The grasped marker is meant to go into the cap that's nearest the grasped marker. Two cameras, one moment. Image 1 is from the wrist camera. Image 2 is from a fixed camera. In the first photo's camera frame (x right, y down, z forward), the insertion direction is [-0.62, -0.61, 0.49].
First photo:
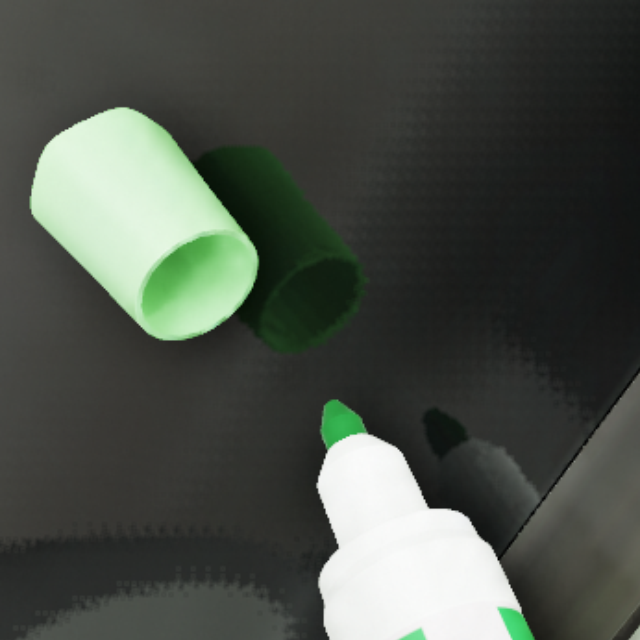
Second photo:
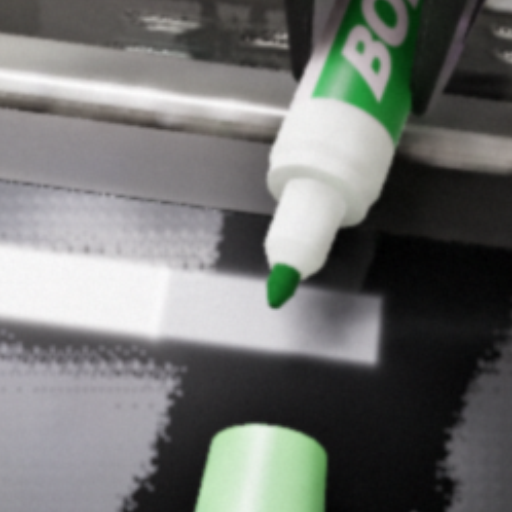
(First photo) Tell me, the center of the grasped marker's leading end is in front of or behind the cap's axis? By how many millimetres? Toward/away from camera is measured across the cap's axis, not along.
0 mm
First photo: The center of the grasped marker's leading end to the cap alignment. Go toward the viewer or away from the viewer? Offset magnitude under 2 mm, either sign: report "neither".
neither
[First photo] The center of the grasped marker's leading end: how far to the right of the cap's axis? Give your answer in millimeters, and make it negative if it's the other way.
2
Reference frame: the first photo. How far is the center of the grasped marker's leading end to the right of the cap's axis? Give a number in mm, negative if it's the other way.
2
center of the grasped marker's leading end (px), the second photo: (273, 306)
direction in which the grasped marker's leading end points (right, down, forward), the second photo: [-0.33, 0.90, -0.30]
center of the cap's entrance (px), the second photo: (268, 451)
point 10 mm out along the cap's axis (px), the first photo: (244, 339)
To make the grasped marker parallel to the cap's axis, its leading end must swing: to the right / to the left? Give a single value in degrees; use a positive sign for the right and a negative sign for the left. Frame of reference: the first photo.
-15
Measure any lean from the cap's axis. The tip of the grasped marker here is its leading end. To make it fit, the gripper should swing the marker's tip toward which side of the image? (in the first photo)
Left
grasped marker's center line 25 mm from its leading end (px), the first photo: (418, 608)
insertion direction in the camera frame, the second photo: [-0.11, 0.89, -0.44]
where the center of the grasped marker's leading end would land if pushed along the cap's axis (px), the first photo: (215, 271)
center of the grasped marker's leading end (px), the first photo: (331, 404)
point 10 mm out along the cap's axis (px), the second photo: (277, 387)
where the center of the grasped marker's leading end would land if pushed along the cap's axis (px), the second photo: (252, 453)
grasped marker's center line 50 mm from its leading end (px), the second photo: (380, 33)
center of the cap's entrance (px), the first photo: (198, 286)
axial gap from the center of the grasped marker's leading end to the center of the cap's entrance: 24 mm
